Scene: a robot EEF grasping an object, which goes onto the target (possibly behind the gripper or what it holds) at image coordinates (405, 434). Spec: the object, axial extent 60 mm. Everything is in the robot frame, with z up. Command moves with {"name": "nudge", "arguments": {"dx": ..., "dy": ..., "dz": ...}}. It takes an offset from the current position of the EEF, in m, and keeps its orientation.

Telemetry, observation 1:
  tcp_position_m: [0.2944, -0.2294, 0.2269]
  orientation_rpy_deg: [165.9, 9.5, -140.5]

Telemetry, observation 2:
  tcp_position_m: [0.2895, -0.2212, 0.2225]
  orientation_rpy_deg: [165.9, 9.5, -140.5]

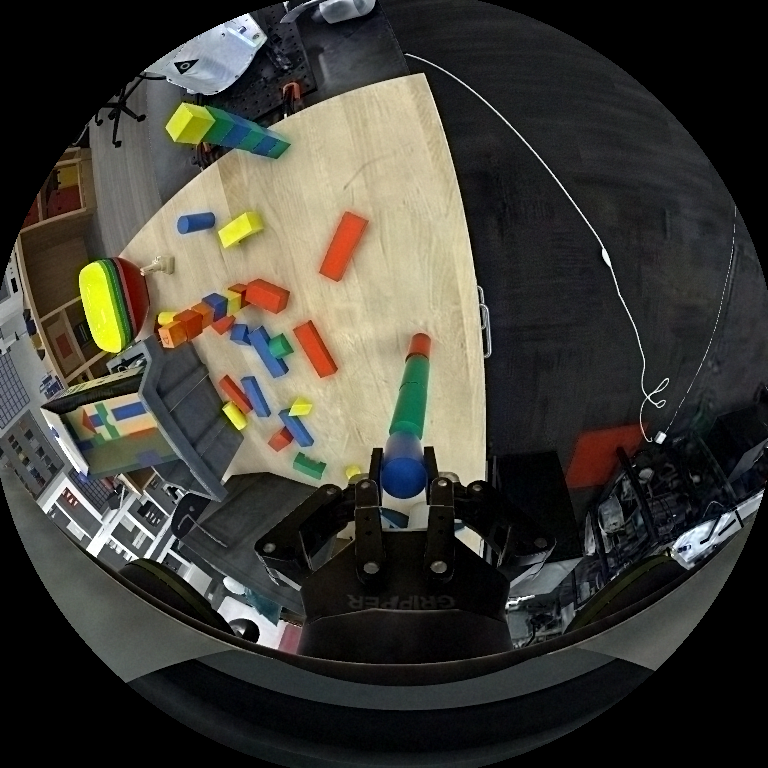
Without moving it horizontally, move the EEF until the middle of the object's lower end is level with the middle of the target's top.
{"name": "nudge", "arguments": {"dx": 0.0000, "dy": 0.0000, "dz": -0.0153}}
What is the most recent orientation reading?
[165.9, 9.5, -140.5]
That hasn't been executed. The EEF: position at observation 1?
[0.2944, -0.2294, 0.2269]
